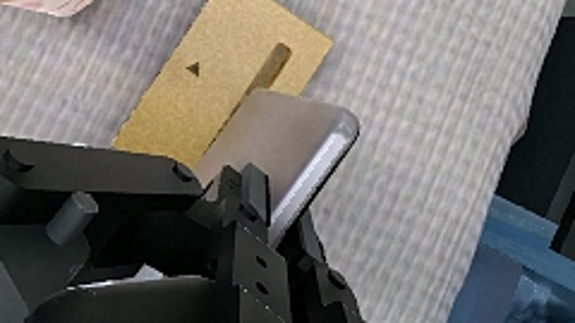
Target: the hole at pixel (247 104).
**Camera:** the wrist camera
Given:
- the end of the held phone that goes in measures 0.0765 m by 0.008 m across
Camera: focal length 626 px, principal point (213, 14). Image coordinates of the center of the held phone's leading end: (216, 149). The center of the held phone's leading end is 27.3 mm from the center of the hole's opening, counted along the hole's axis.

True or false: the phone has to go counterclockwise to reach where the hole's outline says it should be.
True.
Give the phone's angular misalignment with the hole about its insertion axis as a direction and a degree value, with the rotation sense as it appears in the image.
clockwise 3.8 deg
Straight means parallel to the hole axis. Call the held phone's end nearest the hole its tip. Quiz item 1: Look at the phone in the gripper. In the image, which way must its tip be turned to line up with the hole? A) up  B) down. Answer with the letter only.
A
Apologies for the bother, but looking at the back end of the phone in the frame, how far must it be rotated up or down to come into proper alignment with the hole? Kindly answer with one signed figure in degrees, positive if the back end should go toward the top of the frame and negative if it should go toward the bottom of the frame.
-2.5°
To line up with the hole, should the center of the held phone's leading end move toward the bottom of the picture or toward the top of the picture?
Up
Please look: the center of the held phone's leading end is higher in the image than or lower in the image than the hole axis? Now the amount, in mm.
Lower, 19.9 mm
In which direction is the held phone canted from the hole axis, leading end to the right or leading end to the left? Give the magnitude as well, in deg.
Left, 1.4°
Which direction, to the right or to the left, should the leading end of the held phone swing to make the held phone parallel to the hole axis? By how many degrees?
Right, 1.4°
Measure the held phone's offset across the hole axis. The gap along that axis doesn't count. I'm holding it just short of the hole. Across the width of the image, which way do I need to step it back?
To the right.
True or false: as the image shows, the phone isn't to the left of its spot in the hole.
False
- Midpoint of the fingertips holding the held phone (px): (257, 218)
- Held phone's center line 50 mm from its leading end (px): (226, 164)
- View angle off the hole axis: 8.8°
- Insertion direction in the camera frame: [-0.06, 0.04, 1.00]
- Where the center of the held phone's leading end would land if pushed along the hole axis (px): (213, 140)
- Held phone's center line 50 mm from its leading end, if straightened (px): (223, 169)
